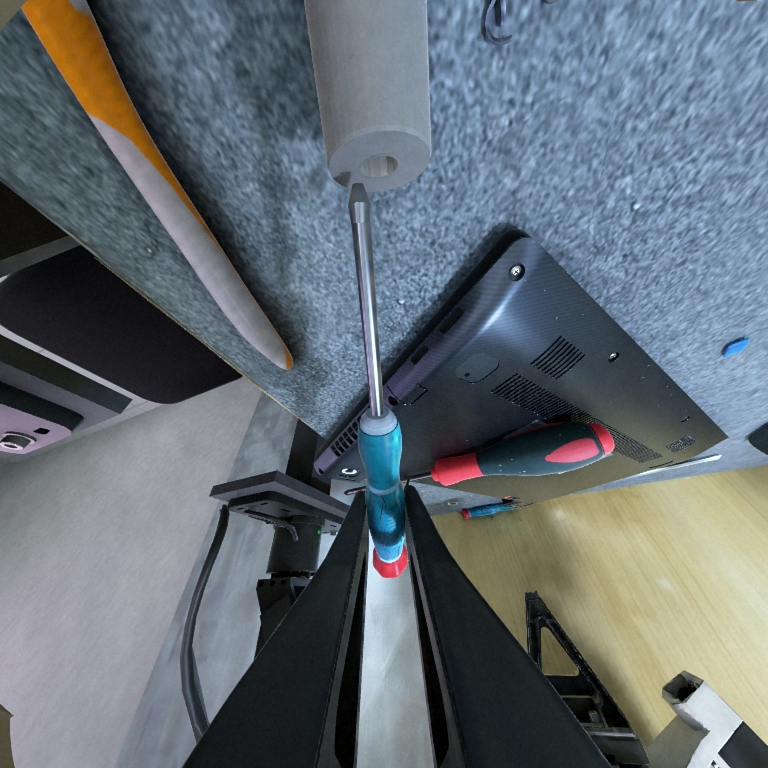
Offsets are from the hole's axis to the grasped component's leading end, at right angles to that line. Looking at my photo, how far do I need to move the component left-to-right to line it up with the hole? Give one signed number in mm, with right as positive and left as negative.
+4.3 mm
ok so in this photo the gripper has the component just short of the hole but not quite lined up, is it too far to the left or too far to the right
too far to the left
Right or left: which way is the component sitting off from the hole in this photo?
left
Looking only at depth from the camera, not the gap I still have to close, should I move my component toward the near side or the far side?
Toward the far side.
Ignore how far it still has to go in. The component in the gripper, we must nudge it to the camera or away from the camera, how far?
Away from the camera, 2.0 mm.
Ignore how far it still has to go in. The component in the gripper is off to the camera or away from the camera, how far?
To the camera, 2.0 mm.
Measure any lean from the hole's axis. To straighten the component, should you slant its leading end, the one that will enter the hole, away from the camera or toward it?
away
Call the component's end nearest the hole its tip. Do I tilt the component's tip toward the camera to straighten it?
No.
